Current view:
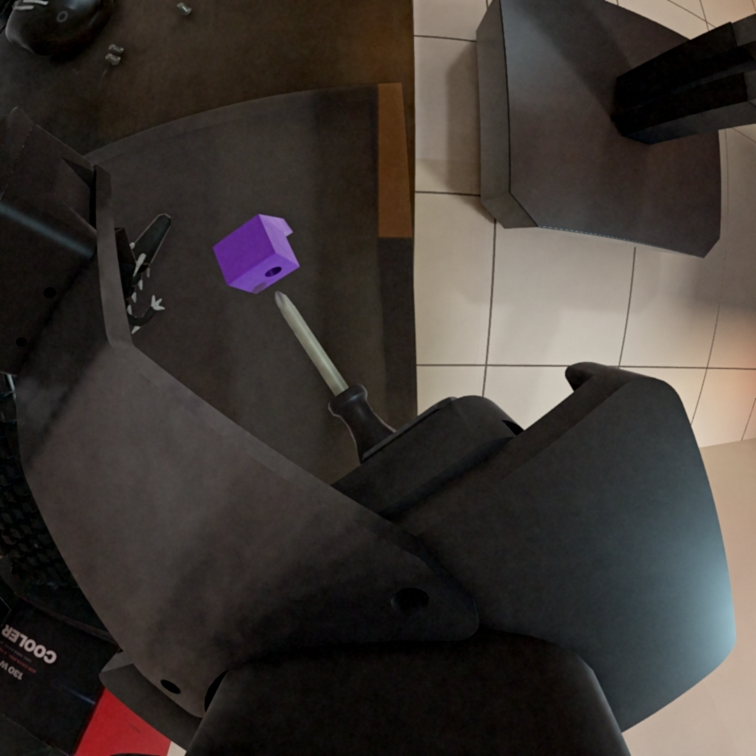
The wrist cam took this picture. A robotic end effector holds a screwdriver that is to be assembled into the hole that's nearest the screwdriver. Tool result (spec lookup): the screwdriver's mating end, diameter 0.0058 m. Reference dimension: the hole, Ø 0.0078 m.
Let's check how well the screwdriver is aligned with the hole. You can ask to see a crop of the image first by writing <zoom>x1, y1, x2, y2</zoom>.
<zoom>220, 240, 350, 370</zoom>
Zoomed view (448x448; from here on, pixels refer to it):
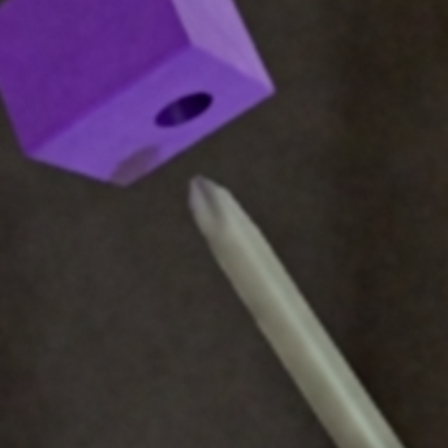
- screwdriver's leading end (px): [195, 179]
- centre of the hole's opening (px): [183, 110]
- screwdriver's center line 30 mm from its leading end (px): [321, 373]
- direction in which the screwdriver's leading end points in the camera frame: [-0.56, -0.80, 0.20]
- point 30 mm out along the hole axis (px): [282, 325]
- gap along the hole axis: 8.7 mm
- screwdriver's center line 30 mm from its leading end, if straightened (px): [297, 401]
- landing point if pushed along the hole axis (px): [169, 120]
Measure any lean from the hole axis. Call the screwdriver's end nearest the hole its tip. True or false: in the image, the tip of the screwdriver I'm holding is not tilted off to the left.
False
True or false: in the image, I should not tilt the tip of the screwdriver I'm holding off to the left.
True
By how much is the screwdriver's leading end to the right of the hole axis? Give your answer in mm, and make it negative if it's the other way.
-2.1
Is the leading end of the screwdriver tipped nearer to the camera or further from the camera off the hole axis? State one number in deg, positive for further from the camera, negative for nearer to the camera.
10.1
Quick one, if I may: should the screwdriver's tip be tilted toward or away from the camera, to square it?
Toward
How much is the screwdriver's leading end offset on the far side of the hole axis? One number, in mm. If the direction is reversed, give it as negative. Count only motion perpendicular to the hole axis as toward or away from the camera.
1.0
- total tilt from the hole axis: 12.4°
